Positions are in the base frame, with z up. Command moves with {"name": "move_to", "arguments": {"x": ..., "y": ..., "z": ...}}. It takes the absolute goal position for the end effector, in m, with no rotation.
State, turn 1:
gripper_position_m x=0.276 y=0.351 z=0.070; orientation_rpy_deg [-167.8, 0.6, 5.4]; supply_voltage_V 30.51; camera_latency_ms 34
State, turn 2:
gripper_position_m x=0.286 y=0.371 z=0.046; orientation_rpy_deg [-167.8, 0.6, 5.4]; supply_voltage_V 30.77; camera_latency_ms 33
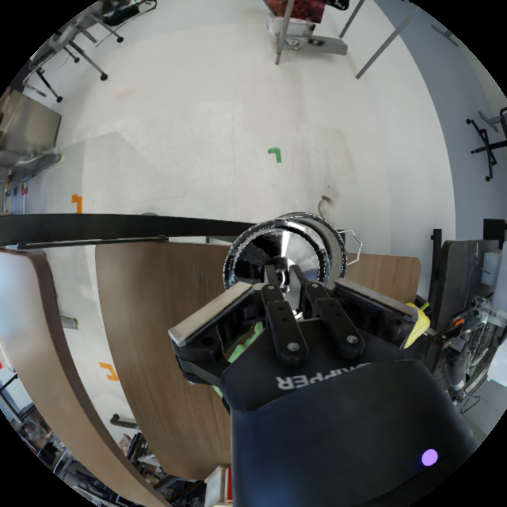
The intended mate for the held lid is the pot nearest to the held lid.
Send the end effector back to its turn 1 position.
{"name": "move_to", "arguments": {"x": 0.276, "y": 0.351, "z": 0.070}}
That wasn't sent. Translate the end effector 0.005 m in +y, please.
{"name": "move_to", "arguments": {"x": 0.286, "y": 0.376, "z": 0.046}}
